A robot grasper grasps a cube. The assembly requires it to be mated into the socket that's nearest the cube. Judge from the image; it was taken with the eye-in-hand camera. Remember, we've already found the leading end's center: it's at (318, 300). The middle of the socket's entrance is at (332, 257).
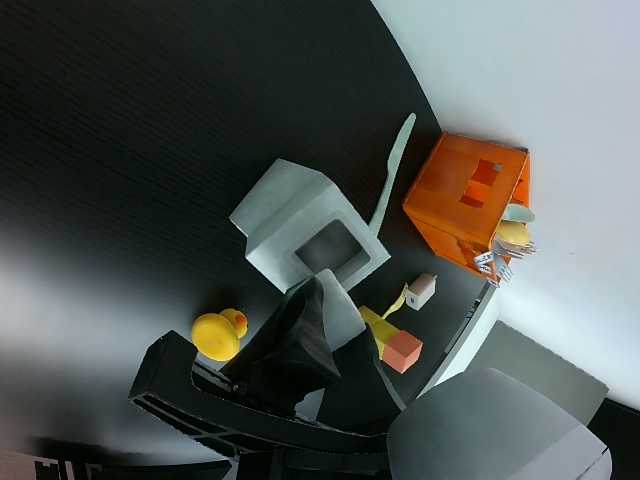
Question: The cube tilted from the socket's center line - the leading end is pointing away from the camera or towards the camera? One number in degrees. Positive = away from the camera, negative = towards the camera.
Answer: 2
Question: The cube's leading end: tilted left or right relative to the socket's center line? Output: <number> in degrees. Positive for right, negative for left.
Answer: -4
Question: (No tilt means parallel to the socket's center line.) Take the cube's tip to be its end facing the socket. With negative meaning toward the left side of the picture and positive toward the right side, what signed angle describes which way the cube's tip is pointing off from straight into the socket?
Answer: -4°
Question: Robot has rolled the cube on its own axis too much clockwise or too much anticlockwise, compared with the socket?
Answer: clockwise
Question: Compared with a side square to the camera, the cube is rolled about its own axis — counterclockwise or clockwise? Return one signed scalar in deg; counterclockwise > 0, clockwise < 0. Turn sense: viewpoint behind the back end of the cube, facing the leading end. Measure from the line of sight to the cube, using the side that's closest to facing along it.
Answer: 12
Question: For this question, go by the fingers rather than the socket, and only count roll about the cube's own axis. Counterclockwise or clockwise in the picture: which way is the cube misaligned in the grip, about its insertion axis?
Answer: clockwise
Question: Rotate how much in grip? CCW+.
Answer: +9°
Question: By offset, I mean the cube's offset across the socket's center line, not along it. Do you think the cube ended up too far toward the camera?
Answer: No
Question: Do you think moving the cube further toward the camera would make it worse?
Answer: No
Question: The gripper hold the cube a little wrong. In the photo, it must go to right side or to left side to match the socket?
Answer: Right side
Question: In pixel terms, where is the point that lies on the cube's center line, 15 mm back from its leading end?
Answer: (324, 314)
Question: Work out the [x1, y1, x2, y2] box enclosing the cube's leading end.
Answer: [280, 265, 354, 332]
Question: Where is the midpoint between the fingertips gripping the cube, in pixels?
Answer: (326, 306)
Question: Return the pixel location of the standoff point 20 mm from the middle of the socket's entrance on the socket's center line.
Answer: (340, 273)
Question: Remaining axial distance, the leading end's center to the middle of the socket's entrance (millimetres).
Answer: 8 mm
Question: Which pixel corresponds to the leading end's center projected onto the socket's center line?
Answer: (335, 263)
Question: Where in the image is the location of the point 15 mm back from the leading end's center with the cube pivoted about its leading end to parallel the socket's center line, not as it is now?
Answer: (323, 315)
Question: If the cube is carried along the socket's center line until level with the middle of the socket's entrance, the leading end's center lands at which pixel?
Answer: (316, 293)
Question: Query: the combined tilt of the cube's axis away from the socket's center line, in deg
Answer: 4
